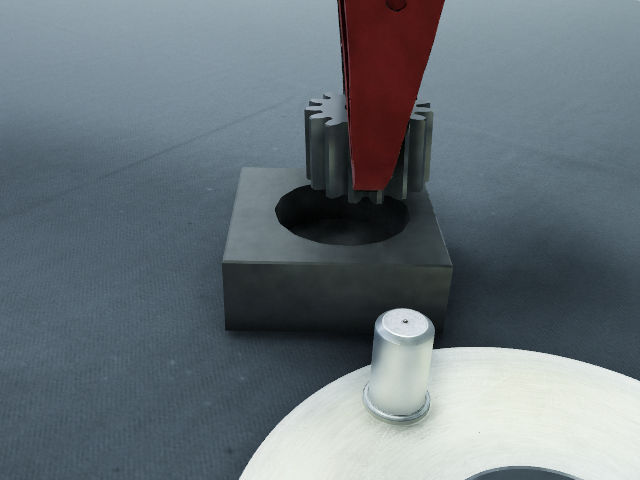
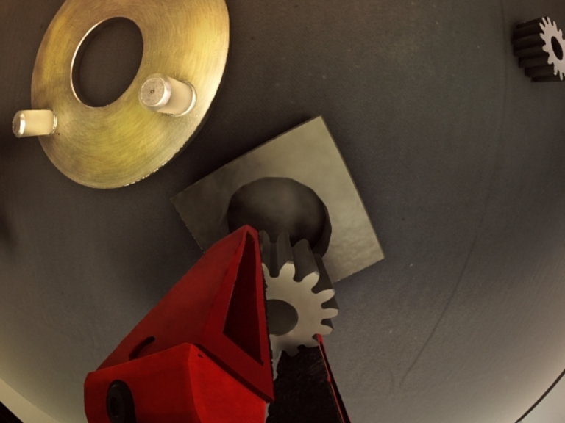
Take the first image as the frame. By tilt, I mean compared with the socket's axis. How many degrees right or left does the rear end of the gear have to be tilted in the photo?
3.0° right.

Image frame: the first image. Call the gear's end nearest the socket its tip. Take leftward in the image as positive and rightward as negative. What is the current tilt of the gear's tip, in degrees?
-3.0°

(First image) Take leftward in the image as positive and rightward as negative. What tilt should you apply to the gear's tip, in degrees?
3.0°

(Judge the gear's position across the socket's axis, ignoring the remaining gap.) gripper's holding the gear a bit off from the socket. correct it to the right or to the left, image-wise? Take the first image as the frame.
to the left

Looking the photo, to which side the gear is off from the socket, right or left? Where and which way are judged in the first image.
Right

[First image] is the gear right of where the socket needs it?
yes

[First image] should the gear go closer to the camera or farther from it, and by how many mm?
closer to the camera, 16 mm

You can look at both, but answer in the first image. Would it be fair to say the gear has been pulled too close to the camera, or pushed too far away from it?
pushed

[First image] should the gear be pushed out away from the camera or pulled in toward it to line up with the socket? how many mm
pulled in toward the camera, 16 mm
